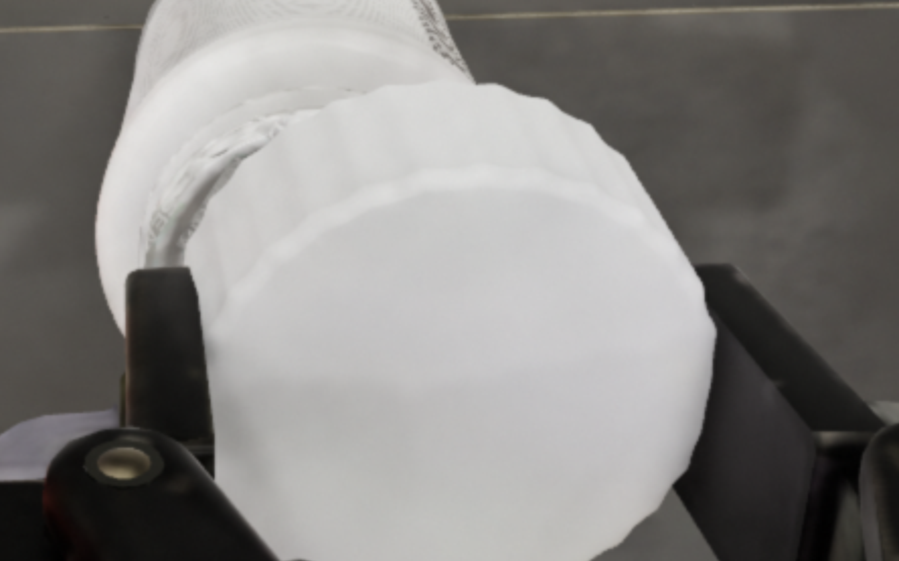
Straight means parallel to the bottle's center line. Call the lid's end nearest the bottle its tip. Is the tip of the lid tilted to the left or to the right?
The tip is tilted to the left.
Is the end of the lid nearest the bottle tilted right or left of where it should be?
left
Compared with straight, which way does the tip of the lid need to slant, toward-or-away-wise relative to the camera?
Away from the camera
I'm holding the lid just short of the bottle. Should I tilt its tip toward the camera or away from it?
Away from the camera.
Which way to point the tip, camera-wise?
Away from the camera.
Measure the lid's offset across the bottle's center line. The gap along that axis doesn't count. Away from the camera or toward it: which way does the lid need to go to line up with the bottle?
away
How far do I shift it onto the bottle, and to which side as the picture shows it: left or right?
10.2 mm to the left
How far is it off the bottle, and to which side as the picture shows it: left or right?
10.2 mm to the right
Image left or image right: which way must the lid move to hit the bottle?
Image left
